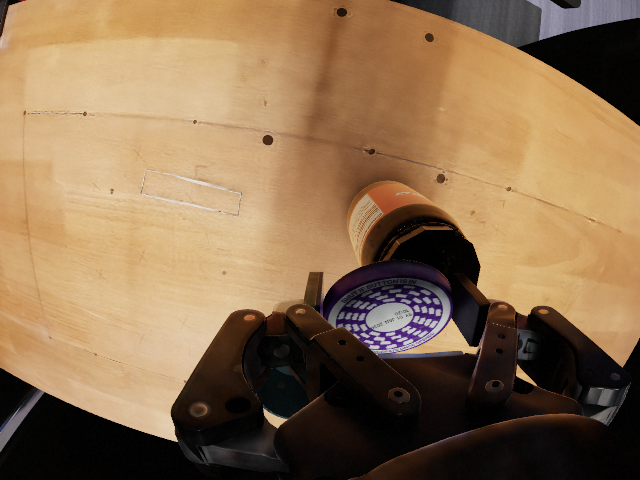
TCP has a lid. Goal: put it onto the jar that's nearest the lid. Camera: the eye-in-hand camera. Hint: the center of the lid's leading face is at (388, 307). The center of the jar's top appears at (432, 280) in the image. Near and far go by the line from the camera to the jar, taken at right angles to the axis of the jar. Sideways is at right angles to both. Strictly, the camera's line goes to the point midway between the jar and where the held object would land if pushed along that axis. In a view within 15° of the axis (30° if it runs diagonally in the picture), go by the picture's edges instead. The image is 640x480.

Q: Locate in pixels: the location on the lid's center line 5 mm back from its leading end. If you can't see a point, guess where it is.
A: (389, 314)

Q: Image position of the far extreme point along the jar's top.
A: (451, 317)

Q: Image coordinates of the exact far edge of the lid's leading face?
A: (412, 336)

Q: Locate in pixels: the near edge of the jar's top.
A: (409, 236)

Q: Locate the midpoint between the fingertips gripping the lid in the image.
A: (385, 285)

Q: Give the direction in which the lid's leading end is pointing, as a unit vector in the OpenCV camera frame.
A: [0.02, -0.63, 0.78]

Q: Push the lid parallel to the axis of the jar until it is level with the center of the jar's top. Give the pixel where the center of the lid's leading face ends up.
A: (383, 295)

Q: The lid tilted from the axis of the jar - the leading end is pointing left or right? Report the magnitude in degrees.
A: right, 13 deg

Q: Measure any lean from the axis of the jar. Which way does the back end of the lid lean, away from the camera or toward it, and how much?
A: Away from the camera, 16 degrees.

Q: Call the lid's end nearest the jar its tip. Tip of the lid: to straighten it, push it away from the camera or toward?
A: Away
